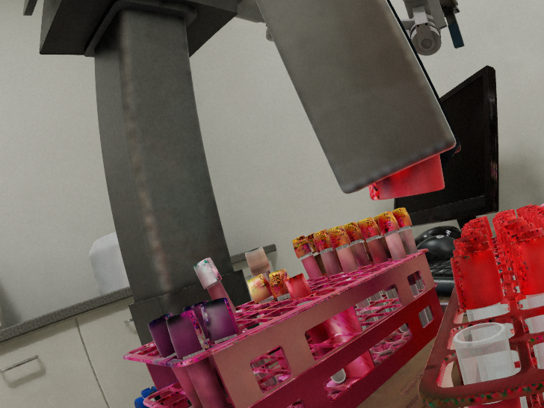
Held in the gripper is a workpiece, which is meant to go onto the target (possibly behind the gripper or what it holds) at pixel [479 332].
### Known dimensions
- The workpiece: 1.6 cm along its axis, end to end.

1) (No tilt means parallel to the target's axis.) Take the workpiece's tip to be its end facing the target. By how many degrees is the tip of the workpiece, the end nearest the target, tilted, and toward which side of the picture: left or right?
6° to the left
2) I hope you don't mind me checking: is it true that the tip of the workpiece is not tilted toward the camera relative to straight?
Yes
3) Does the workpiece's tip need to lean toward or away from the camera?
It needs to lean toward the camera.
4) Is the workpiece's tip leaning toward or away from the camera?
It's leaning away from the camera.
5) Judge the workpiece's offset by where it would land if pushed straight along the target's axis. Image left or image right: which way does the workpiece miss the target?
Image left
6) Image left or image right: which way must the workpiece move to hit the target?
Image right
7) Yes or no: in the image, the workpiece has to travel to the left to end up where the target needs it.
No
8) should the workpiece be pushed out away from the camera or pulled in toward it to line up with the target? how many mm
pushed out away from the camera, 2 mm
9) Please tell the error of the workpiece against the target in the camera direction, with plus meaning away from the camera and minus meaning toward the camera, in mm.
-2 mm
